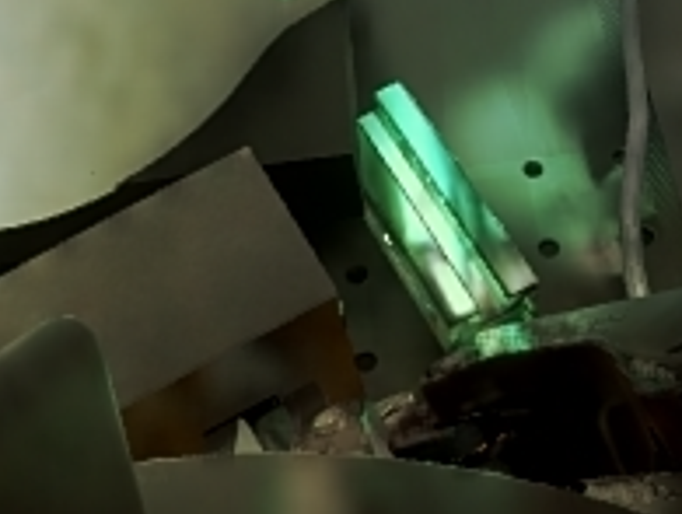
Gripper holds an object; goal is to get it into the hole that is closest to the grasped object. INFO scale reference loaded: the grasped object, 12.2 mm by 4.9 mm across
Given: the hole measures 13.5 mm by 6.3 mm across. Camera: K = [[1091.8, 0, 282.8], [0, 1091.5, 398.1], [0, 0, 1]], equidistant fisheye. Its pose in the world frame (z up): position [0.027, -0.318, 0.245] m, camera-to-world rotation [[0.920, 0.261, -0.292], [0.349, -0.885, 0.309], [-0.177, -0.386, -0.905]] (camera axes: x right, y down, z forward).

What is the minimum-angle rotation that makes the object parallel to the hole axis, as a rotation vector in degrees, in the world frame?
[-8, -8, 0]

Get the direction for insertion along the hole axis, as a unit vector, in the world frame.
[-0.73, 0.68, 0.00]

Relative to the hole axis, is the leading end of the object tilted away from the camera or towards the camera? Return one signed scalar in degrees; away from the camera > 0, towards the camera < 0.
-11

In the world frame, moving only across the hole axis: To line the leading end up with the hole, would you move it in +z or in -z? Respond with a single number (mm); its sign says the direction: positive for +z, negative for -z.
-3.1

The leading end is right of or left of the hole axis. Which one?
right

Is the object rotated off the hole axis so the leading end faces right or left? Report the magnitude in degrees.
0°

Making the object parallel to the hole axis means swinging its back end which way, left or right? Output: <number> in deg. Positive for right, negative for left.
0

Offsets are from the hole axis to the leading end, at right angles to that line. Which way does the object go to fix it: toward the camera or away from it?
Away from the camera, 3.1 mm.

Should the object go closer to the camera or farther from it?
Farther

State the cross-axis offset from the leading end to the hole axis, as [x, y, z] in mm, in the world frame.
[-3.5, -3.8, -3.1]
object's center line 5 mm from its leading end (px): [284, 437]
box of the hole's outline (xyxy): [204, 396, 279, 445]
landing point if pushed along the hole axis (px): [264, 400]
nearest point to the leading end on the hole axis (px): [248, 432]
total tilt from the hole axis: 11°
